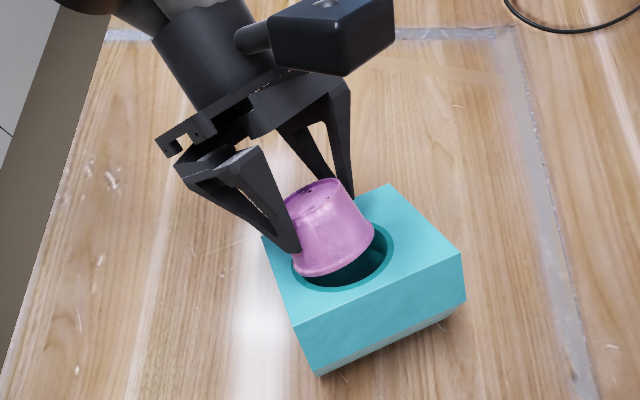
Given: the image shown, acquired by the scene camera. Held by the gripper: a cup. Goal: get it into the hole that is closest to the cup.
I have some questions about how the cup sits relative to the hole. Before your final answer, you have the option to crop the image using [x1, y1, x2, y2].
[230, 140, 420, 330]
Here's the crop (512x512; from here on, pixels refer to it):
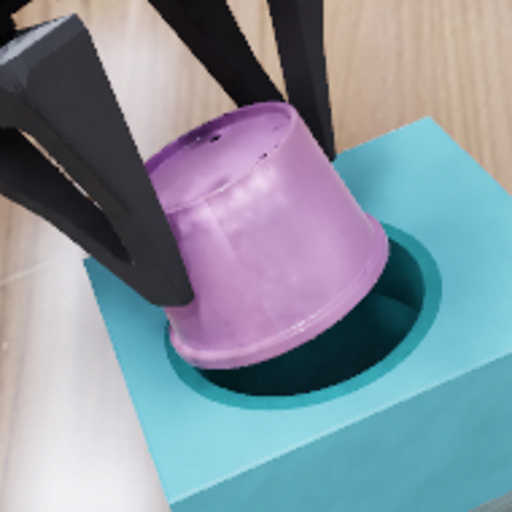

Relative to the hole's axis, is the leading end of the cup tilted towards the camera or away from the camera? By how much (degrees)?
Towards, 11 degrees

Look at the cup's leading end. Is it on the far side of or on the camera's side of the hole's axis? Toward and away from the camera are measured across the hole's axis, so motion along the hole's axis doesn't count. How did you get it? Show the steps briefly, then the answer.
Leading end at (280, 290), hole at (300, 304)
Gap along the axis ≈ 10.5 mm
Pushed straight in, it lands at (290, 320)
Its miss has a component of 12.2 px towards the camera
Scale that way ≈ 2.48 px/mm
Offset = 12.2 / 2.48 = 4.9 mm
=> Camera's side

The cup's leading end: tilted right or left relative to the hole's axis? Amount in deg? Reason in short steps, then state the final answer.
Leading end at (280, 290)
30 mm back along its center line: (225, 193)
If it were straight, that would be at (249, 195)
The difference has a component of 22.7 px left
At about 4.14 px/mm, that's 22.7 / 4.14 = 5.5 mm
Its rear end leans asin(5.5 / 30) = 11° that way, so its leading end points right
=> Right, 11 degrees

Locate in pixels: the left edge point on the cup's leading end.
(175, 344)

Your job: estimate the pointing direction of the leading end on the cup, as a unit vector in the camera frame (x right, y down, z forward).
[0.46, 0.82, 0.34]

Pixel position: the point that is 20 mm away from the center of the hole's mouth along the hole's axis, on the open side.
(281, 245)
